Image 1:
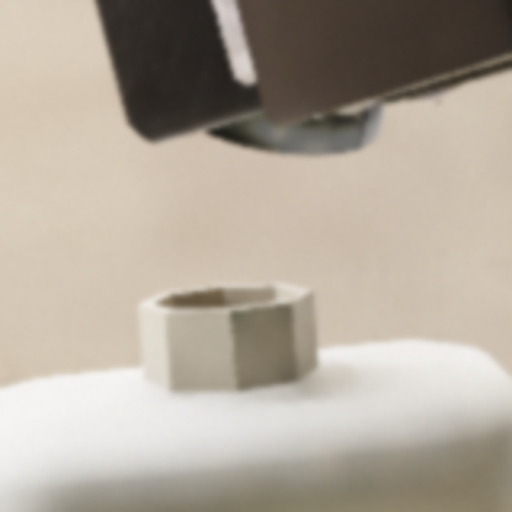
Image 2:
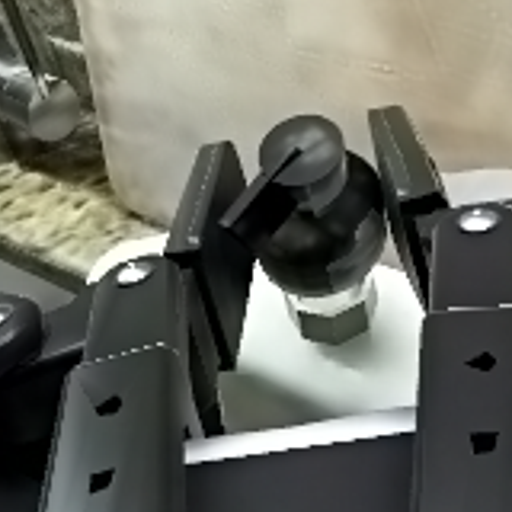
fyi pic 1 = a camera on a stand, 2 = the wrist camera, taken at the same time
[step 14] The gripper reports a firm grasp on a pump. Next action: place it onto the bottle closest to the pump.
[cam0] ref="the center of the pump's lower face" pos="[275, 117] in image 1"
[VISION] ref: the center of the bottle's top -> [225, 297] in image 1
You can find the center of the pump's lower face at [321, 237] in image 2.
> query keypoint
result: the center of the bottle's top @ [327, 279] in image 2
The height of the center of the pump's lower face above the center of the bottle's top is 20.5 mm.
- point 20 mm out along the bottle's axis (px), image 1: [212, 121]
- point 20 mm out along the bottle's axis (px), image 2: [314, 209]
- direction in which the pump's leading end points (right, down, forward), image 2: [0.16, 0.63, 0.76]
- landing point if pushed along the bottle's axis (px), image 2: [335, 311]
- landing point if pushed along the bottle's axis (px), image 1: [289, 300]
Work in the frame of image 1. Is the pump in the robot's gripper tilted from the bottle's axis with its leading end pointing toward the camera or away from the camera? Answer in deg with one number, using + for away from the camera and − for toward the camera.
13
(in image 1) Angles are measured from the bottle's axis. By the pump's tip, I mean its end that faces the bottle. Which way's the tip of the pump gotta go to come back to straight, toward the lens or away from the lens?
Toward
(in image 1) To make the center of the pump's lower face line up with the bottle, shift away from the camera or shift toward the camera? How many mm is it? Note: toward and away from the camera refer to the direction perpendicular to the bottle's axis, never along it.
5.4 mm away
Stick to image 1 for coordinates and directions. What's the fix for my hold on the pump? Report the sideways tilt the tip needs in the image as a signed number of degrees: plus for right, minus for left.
13°
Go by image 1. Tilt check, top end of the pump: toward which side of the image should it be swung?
Left
